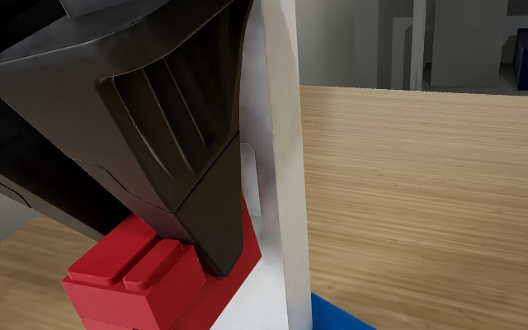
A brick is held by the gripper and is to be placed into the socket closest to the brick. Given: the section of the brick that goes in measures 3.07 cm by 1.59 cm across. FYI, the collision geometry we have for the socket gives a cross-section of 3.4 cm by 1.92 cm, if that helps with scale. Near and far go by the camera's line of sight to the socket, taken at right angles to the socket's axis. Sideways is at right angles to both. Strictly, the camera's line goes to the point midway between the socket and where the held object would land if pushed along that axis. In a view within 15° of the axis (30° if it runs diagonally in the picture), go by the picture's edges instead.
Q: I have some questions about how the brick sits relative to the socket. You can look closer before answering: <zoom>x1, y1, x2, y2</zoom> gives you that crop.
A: <zoom>20, 20, 330, 330</zoom>
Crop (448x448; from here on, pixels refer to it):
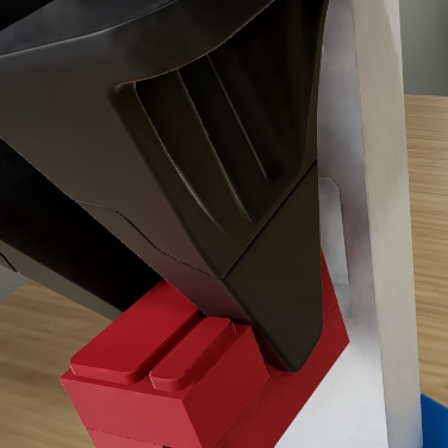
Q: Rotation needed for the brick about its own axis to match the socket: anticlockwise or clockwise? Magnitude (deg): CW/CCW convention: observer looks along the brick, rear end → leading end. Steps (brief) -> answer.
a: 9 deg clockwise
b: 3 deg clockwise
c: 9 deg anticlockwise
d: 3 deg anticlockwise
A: Across its leading end, its midline runs from [274, 207] to [317, 338]
Matched to the socket, that would run from [285, 208] to [306, 336]
So it's rolled about 9° anticlockwise
=> a
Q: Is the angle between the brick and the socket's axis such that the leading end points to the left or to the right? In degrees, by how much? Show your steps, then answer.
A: Leading end at [296, 275]
30 mm back along its center line: [205, 375]
If it were straight, that would be at [236, 377]
The difference has a component of 27.9 px to the left
At about 6.14 px/mm, that's 27.9 / 6.14 = 4.5 mm
Its rear end leans asin(4.5 / 30) = 9° that way, so its leading end points to the right
=> right, 9 deg
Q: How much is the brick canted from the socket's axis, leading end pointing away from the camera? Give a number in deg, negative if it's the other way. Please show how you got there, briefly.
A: Leading end at [296, 275]
30 mm back along its center line: [205, 375]
If it were straight, that would be at [236, 377]
The difference has a component of 18.0 px further from the camera
At about 4.24 px/mm, that's 18.0 / 4.24 = 4.2 mm
Its rear end leans asin(4.2 / 30) = 8° that way, so its leading end points nearer to the camera
=> -8
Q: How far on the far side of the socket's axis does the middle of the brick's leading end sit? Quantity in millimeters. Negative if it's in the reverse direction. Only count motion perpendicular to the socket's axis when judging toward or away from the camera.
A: -1.8
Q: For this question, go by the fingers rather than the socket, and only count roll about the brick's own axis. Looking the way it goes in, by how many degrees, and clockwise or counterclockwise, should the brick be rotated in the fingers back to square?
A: It should be rotated 2° counterclockwise back to square.
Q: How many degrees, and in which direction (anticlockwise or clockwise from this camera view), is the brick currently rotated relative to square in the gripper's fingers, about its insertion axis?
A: 2°, clockwise
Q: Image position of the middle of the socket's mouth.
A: [301, 249]
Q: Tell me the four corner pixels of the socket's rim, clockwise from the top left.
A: [247, 175], [337, 178], [352, 319], [270, 311]
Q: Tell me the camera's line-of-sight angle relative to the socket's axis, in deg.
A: 37 deg
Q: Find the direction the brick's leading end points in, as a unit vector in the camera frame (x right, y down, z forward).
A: [0.44, -0.48, 0.76]
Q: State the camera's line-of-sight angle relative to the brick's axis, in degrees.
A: 48 deg
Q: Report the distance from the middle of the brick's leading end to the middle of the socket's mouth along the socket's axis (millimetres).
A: 10.5 mm
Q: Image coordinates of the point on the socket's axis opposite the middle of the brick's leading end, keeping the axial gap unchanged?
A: [284, 276]
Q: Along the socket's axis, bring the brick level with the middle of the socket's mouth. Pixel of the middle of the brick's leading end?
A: [312, 248]
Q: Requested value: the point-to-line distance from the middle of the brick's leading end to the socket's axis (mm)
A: 2.6 mm
